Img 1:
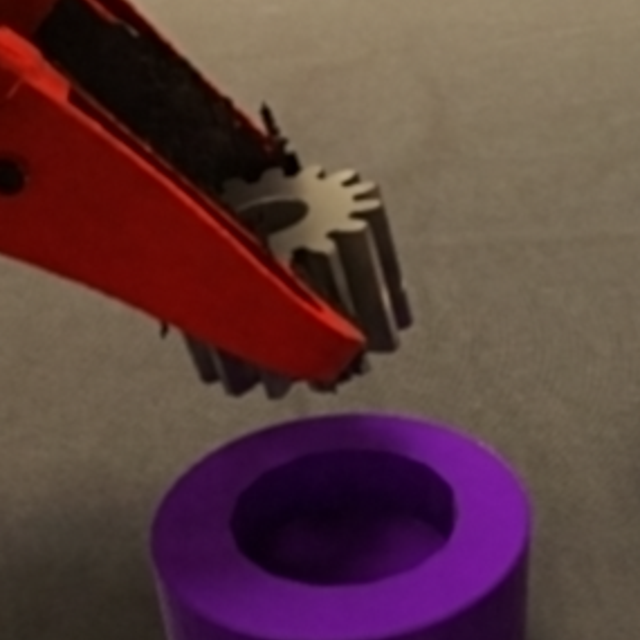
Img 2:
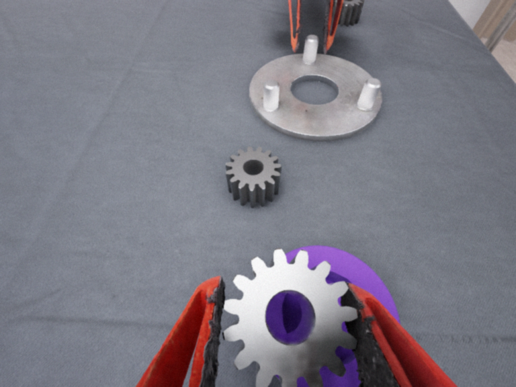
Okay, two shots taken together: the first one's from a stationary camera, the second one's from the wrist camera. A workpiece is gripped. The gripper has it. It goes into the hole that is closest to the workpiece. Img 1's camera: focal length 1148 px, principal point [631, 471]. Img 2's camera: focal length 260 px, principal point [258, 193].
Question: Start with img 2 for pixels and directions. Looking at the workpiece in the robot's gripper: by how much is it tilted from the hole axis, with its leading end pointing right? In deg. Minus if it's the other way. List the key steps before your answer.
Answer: Leading end at [282, 312]
20 mm back along its center line: [288, 315]
If it were straight, that would be at [287, 303]
The difference has a component of 0.5 px right
At about 3.02 px/mm, that's 0.5 / 3.02 = 0.2 mm
Its rear end leans asin(0.2 / 20) = 1° that way, so its leading end points left
Final answer: -1
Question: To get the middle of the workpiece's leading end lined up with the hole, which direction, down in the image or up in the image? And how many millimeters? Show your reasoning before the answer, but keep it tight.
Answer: Leading end at [282, 312], hole at [325, 313]
Gap along the axis ≈ 26.3 mm
Pushed straight in, it lands at [279, 321]
Its miss has a component of 7.4 px down in the image
Scale that way ≈ 2.26 px/mm
Offset = 7.4 / 2.26 = 3.3 mm
Final answer: 3.3 mm up
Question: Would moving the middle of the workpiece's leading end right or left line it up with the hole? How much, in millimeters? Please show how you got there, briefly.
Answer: Leading end at [282, 312], hole at [325, 313]
Gap along the axis ≈ 26.3 mm
Pushed straight in, it lands at [279, 321]
Its miss has a component of 47.5 px left
Scale that way ≈ 2.06 px/mm
Offset = 47.5 / 2.06 = 23.1 mm
Final answer: 23.1 mm right
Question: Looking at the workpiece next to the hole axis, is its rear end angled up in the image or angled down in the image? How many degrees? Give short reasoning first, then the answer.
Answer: Leading end at [282, 312]
20 mm back along its center line: [288, 315]
If it were straight, that would be at [287, 303]
The difference has a component of 12.3 px down in the image
At about 3.27 px/mm, that's 12.3 / 3.27 = 3.8 mm
Its rear end leans asin(3.8 / 20) = 11° that way, so its leading end points up in the image
Final answer: 11° down
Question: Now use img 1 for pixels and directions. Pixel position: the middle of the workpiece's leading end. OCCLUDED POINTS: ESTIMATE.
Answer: [304, 336]
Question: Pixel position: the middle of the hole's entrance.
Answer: [346, 512]
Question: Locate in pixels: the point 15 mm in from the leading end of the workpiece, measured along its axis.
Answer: [282, 268]
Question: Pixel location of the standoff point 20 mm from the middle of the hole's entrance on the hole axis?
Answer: [339, 425]
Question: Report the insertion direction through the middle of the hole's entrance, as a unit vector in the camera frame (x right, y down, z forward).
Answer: [-0.08, 0.81, 0.58]
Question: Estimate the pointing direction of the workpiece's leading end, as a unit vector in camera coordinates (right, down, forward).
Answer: [0.09, 0.77, 0.64]
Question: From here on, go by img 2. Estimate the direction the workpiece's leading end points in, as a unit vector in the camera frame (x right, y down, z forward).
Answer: [0.00, 0.38, 0.93]
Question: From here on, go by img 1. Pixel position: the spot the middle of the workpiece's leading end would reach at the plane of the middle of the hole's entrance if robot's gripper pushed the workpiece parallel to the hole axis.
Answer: [314, 447]
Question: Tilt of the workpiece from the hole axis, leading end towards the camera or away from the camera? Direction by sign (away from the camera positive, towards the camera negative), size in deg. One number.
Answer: 1
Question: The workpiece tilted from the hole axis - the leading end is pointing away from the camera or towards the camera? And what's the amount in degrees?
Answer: 1° away
